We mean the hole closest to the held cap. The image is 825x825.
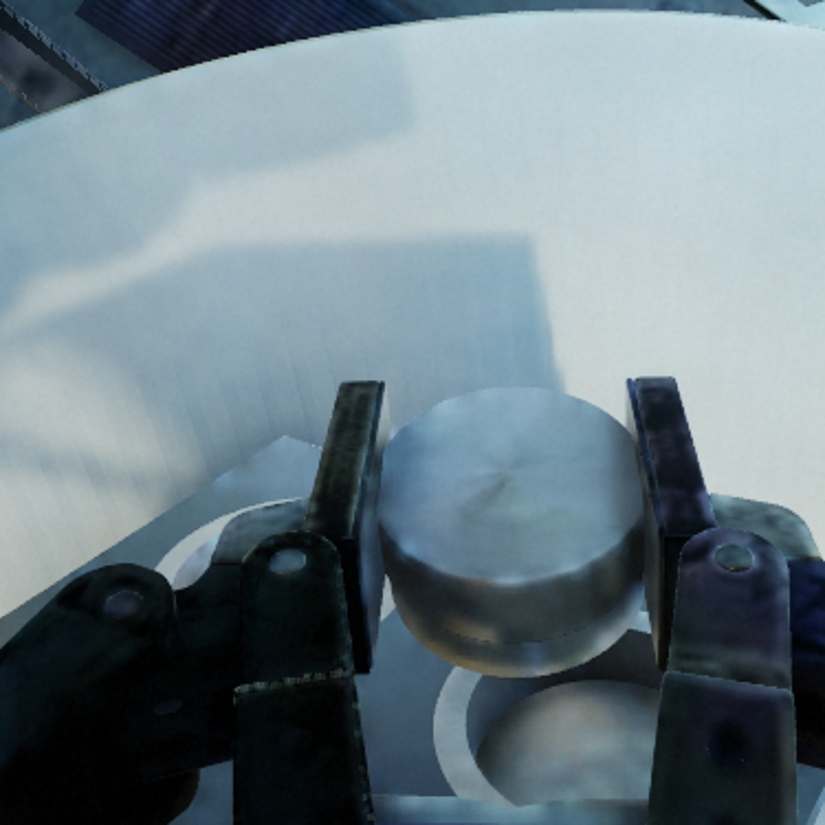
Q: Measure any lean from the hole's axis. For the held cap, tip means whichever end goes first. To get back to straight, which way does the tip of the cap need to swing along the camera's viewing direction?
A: Toward the camera
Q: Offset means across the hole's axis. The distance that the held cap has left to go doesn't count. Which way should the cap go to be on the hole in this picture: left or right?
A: right
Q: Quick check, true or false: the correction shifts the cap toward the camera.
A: True
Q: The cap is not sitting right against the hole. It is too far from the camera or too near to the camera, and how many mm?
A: Too far from the camera, by 2.3 mm.
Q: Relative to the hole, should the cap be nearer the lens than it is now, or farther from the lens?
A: Nearer
